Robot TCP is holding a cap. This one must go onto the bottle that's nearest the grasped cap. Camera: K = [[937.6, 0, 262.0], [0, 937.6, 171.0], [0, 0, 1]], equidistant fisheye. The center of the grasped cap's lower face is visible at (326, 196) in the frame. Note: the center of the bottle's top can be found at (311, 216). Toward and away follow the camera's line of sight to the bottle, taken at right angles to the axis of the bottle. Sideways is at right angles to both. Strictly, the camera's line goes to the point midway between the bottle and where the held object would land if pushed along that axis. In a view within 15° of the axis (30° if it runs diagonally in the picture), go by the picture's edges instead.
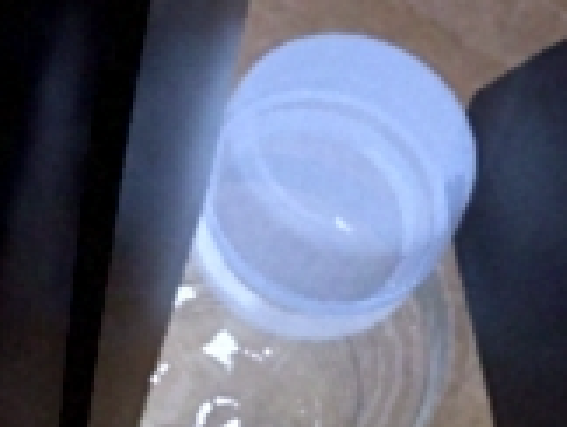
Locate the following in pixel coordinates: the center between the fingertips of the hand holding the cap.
(335, 101)
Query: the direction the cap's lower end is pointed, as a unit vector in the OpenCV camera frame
[-0.17, 0.47, 0.87]
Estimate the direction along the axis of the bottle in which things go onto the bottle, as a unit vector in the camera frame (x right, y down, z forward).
[-0.10, 0.40, 0.91]
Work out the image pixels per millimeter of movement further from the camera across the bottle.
7.8
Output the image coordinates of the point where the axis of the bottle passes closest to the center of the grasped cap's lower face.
(322, 191)
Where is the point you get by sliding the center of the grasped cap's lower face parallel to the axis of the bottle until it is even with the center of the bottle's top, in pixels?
(315, 221)
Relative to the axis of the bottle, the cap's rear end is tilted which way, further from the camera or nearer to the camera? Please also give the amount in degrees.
Further, 6 deg
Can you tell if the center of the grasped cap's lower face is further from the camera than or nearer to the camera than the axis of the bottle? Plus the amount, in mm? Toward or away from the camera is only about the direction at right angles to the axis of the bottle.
Nearer, 0.3 mm
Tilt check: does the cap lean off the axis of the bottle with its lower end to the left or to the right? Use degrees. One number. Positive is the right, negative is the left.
-1
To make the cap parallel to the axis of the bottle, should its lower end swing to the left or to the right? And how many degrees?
Right, 1 deg
